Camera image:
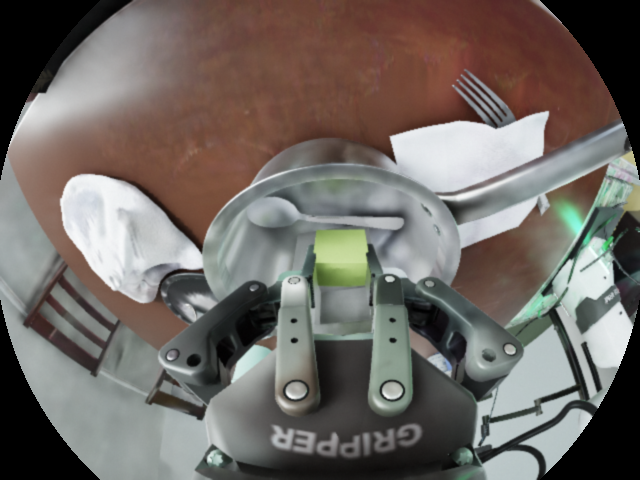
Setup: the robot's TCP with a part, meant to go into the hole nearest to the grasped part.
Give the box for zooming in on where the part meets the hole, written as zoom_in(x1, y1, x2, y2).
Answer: zoom_in(270, 210, 420, 360)
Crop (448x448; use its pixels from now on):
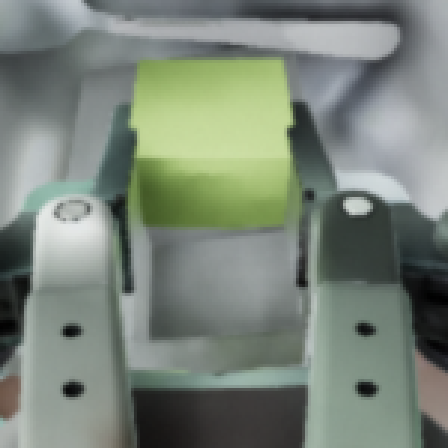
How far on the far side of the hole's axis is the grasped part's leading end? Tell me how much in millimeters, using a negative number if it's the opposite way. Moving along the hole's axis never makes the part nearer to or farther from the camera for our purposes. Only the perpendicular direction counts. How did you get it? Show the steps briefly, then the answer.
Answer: Leading end at [211, 185], hole at [214, 265]
Gap along the axis ≈ 4.6 mm
Pushed straight in, it lands at [214, 198]
Its miss has a component of 64.8 px farther from the camera
Scale that way ≈ 3.59 px/mm
Offset = 64.8 / 3.59 = 18.1 mm
So: 18.1
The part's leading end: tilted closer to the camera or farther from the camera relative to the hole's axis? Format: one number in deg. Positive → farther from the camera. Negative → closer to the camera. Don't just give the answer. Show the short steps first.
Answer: If it were straight, the part would be seen about 41° from end-on
It's seen about 44° from end-on
Its rear end leans 44 - 41 = 3° farther from the camera, so its leading end points closer to the camera
So: -3
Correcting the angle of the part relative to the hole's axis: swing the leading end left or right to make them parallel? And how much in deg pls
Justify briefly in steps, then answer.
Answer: Leading end at [211, 185]
20 mm back along its center line: [211, 117]
If it were straight, that would be at [196, 123]
The difference has a component of 16.5 px right
At about 4.88 px/mm, that's 16.5 / 4.88 = 3.4 mm
Its rear end leans asin(3.4 / 20) = 10° that way, so its leading end points left
So: Right, 10 degrees
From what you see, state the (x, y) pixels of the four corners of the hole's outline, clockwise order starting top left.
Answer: [139, 211], [286, 193], [303, 326], [132, 343]
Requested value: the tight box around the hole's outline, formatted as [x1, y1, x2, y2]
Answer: [132, 193, 303, 343]
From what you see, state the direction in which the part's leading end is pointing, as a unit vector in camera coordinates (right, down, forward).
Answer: [0.05, 0.80, 0.60]
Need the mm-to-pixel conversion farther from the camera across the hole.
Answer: 3.9
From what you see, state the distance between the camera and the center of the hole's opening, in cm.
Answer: 14.4 cm
